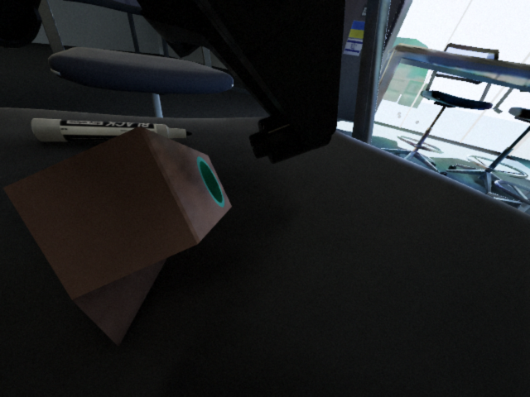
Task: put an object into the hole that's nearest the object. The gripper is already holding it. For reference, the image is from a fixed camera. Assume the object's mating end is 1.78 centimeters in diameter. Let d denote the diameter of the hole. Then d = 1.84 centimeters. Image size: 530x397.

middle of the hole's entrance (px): (211,182)
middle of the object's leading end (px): (252,147)
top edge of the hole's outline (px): (201,161)
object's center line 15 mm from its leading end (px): (287,135)
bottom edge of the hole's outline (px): (221,202)
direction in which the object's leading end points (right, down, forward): [-0.94, 0.34, -0.02]
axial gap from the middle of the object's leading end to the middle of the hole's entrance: 21 mm
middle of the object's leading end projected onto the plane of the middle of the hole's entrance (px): (205,169)
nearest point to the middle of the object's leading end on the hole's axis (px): (258,161)
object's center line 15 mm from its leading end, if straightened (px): (286,132)
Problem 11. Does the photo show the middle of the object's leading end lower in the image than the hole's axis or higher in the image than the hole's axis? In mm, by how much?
higher, 6 mm
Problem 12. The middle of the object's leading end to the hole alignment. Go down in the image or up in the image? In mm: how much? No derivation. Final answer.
down, 6 mm
